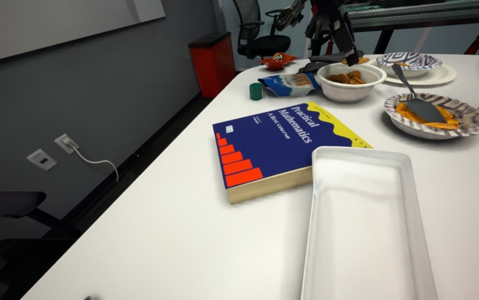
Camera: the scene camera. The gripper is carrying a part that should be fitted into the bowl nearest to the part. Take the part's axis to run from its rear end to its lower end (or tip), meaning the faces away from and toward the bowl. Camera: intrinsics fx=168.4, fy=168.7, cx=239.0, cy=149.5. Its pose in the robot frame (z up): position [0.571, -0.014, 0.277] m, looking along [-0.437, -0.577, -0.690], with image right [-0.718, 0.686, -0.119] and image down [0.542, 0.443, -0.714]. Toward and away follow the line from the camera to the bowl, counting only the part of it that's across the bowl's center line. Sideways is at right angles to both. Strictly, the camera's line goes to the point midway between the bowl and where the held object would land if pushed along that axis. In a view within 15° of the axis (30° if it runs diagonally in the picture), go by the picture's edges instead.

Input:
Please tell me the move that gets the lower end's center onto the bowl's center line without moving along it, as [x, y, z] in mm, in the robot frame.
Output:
[-8.4, -5.7, 0.0]
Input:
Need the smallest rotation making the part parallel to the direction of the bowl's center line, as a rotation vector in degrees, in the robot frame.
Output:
[-5, -7, 0]
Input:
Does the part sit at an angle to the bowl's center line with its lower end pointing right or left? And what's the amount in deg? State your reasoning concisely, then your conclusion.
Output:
Lower end at [354, 62]
10 mm back along its center line: [355, 57]
If it were straight, that would be at [356, 57]
The difference has a component of 0.5 px left
At about 0.48 px/mm, that's 0.5 / 0.48 = 1.0 mm
Its rear end leans asin(1.0 / 10) = 6° that way, so its lower end points right
Final answer: right, 6°
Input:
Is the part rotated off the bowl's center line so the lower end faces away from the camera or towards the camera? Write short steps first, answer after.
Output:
If it were straight, the part would be seen about 72° from end-on
It's seen about 67° from end-on
Its rear end leans 72 - 67 = 5° towards the camera, so its lower end points away from the camera
Final answer: away
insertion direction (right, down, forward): [0.12, 0.71, 0.69]
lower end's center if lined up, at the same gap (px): [353, 60]
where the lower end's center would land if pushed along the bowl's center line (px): [350, 74]
